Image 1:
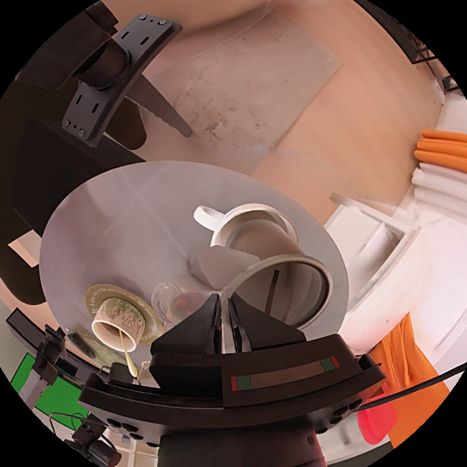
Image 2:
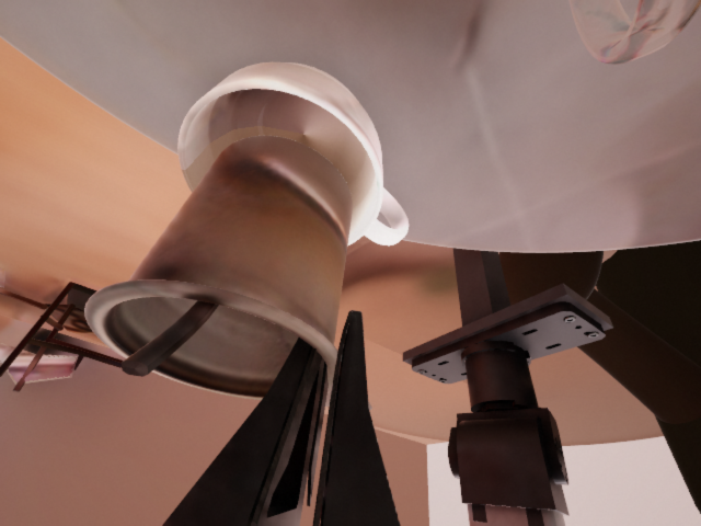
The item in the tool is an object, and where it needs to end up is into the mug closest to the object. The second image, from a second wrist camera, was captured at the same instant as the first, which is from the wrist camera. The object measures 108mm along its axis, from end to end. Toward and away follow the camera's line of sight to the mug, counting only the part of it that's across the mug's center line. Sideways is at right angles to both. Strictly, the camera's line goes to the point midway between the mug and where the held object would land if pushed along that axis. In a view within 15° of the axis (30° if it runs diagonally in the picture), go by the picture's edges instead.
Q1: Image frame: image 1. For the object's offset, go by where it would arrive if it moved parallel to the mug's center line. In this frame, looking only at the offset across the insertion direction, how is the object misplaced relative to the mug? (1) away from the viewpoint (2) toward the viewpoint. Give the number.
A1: 2
